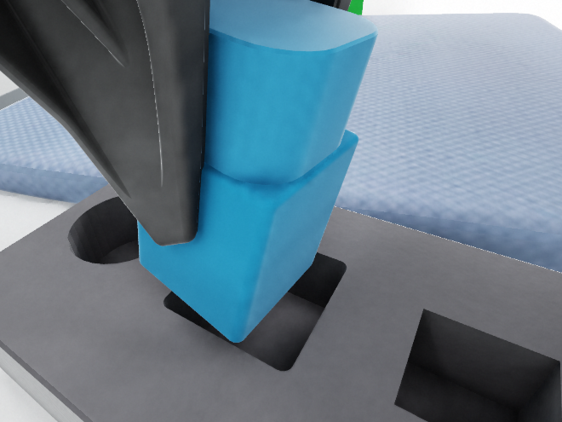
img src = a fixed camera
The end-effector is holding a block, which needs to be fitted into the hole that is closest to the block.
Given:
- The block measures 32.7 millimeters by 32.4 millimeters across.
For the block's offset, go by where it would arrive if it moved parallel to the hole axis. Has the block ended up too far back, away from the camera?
No

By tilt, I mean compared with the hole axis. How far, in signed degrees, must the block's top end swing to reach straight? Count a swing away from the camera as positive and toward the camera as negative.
+6°

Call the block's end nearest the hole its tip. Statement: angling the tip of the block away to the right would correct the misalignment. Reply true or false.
true

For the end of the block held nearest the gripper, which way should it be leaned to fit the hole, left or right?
left

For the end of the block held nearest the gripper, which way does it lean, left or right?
right

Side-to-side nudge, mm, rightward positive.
7.0 mm

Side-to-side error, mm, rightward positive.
-7.0 mm

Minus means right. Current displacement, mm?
7.0 mm

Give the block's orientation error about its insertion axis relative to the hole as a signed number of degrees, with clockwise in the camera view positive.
6°

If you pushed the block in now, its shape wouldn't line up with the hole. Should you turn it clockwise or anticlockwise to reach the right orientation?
Turn it anticlockwise.
